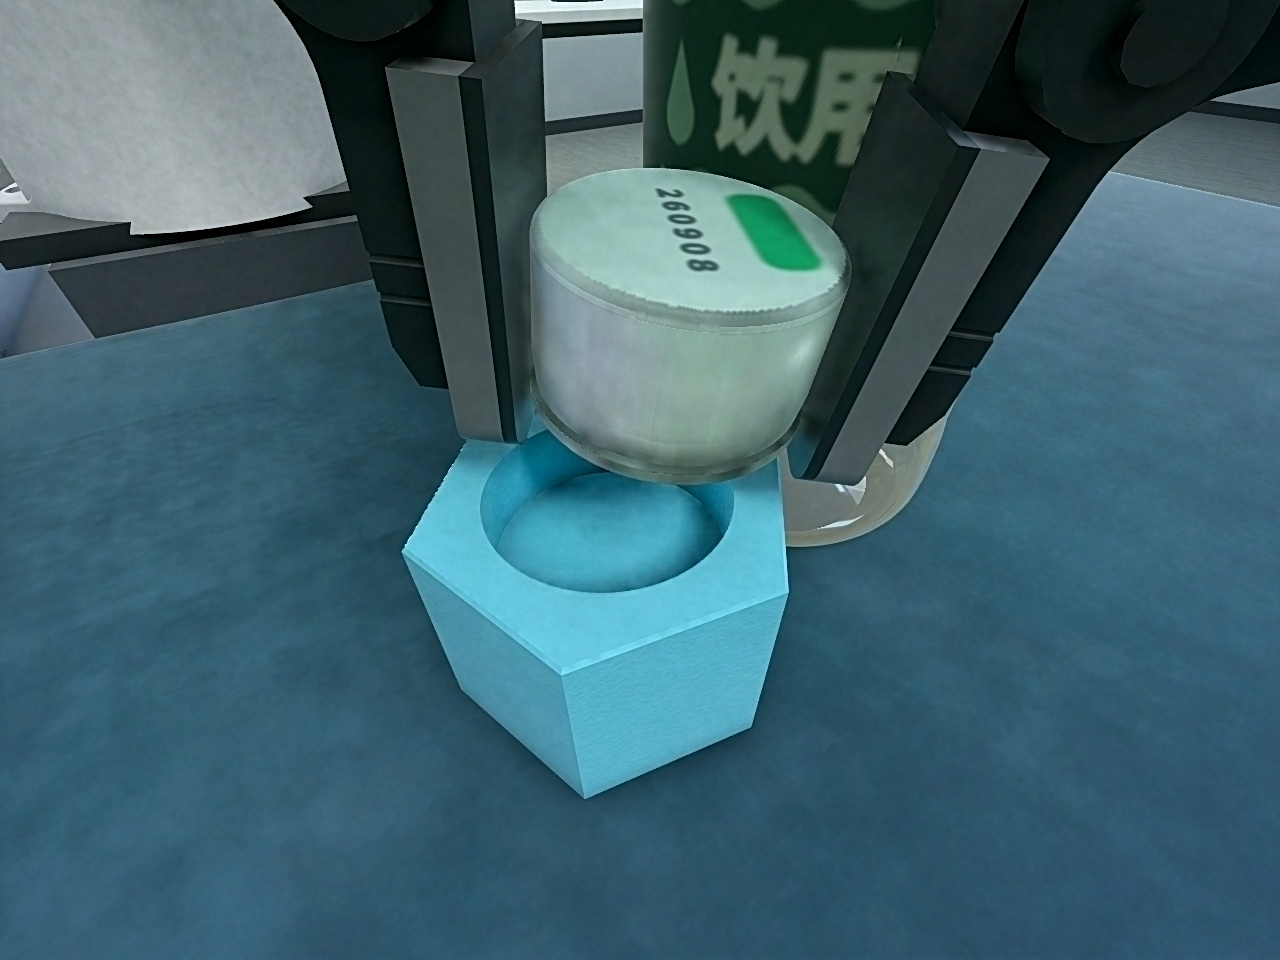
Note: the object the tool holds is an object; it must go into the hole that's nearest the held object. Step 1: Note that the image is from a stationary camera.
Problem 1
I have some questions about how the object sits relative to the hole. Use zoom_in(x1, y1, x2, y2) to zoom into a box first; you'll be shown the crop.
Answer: zoom_in(380, 140, 970, 730)
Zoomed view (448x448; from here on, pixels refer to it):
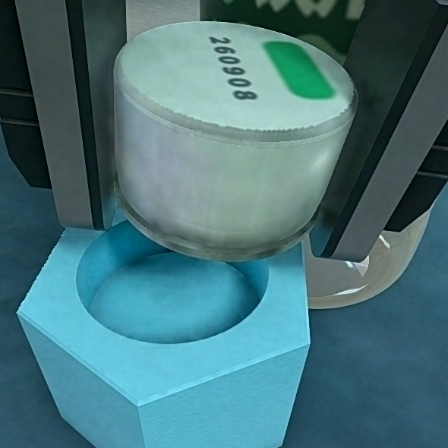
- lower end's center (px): (217, 186)
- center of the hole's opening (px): (173, 266)
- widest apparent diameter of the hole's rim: 193 px
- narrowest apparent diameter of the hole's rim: 133 px
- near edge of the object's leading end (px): (221, 263)
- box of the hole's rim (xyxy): [75, 210, 269, 343]
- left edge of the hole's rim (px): (77, 267)
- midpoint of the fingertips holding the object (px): (219, 179)
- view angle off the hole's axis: 47°
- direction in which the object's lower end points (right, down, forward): [-0.10, 0.67, 0.74]
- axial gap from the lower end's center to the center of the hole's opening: 16 mm
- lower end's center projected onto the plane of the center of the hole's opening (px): (215, 258)
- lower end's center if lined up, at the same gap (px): (168, 194)
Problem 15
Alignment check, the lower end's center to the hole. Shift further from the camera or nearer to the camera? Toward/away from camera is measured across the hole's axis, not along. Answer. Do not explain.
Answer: nearer
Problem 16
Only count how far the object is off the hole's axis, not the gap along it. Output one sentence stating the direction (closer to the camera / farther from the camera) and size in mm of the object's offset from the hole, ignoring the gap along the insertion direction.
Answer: The object is 2 mm farther from the camera.
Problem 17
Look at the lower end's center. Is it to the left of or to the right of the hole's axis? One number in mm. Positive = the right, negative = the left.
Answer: 8
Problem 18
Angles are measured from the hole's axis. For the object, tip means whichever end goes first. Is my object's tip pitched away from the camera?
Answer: Yes.
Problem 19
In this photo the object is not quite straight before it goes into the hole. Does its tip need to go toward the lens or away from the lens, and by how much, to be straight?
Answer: Toward the lens, 6°
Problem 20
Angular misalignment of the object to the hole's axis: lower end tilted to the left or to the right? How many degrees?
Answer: left, 6°
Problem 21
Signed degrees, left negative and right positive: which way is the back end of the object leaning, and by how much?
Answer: +6°
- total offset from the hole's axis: 8 mm
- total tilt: 9°
